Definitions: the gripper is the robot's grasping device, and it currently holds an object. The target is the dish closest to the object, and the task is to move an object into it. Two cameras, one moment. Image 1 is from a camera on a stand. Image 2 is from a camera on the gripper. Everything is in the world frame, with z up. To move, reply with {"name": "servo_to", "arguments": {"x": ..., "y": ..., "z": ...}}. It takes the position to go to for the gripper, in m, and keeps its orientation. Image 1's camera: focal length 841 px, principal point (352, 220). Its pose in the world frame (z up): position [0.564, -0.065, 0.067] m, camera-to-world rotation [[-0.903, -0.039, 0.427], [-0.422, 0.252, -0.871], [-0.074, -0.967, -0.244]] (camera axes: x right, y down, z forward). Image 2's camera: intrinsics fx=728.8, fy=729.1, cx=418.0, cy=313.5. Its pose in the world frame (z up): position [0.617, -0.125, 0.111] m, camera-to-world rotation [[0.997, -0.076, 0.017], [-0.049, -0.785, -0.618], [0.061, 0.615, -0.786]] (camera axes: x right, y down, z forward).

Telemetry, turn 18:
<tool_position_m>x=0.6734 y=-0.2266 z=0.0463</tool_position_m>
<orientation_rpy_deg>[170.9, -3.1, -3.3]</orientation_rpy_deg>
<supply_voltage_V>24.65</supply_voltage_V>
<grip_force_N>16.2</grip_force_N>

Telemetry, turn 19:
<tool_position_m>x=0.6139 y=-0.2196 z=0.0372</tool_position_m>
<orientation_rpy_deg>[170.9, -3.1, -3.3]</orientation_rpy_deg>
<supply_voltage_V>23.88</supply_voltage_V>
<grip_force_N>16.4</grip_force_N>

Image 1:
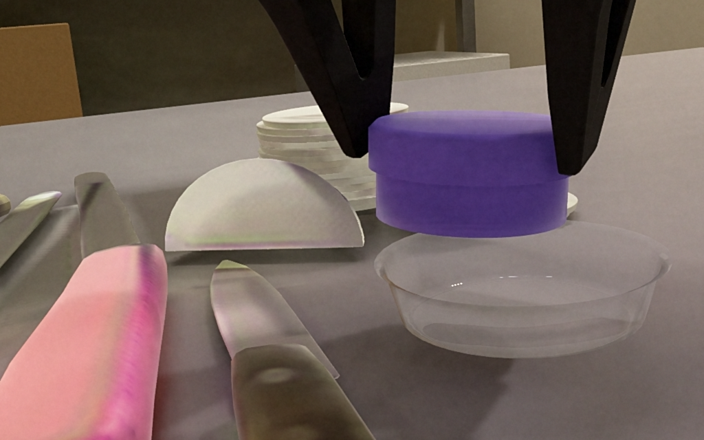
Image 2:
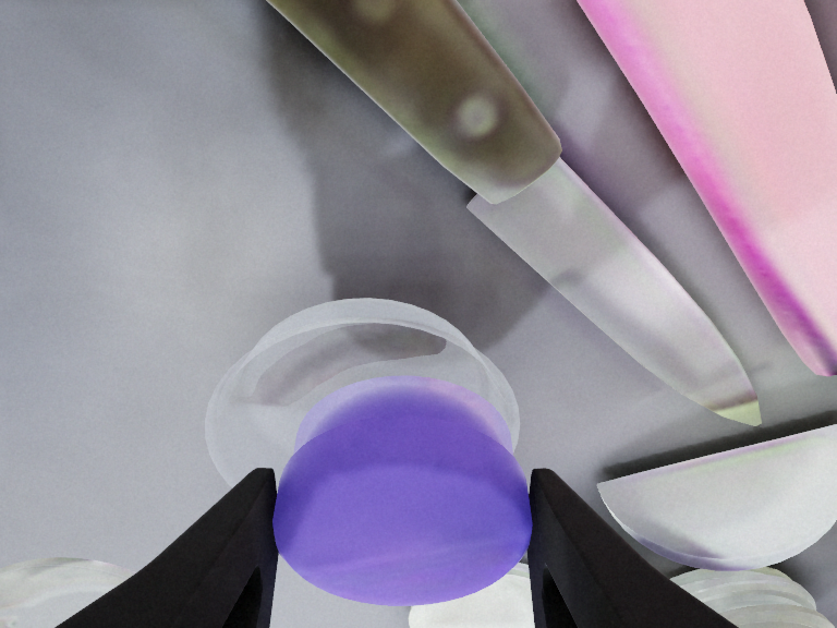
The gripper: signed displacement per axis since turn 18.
x=-0.0595 y=0.0070 z=-0.0091

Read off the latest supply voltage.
23.88 V
